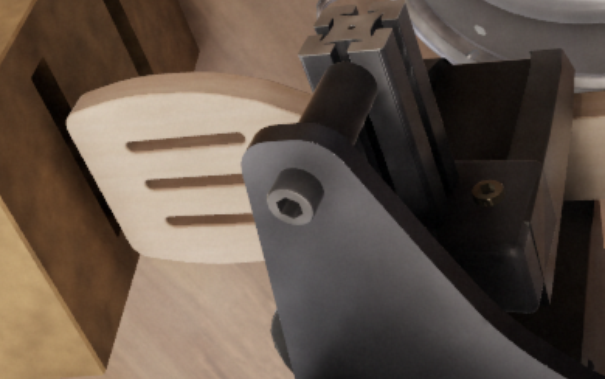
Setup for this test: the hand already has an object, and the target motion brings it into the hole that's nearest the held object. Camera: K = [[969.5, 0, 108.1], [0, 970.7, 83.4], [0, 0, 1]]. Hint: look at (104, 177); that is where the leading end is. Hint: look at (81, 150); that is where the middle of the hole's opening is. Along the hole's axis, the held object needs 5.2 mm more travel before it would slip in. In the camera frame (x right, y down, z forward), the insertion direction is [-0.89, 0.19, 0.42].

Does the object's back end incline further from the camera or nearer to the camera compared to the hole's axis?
nearer
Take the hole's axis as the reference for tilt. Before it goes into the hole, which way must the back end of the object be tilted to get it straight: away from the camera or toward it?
The back end must be tilted 7° away from the camera.
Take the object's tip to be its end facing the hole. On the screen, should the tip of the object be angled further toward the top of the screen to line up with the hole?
No
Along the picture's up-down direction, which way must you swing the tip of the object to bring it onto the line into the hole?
Downward
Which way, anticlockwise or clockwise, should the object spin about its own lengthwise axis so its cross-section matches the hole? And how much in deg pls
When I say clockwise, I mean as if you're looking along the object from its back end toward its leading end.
anticlockwise, 1°
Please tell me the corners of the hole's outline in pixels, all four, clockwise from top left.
(42, 55), (126, 212), (118, 238), (30, 78)
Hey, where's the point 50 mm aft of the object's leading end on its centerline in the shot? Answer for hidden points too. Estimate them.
(343, 162)
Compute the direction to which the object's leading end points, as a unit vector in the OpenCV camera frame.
[-0.84, 0.11, 0.54]
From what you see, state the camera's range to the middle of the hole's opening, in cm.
20.2 cm
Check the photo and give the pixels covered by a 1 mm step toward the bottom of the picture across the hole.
4.8
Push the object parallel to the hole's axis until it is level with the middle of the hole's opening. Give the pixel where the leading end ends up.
(82, 181)
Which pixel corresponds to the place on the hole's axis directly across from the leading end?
(104, 146)
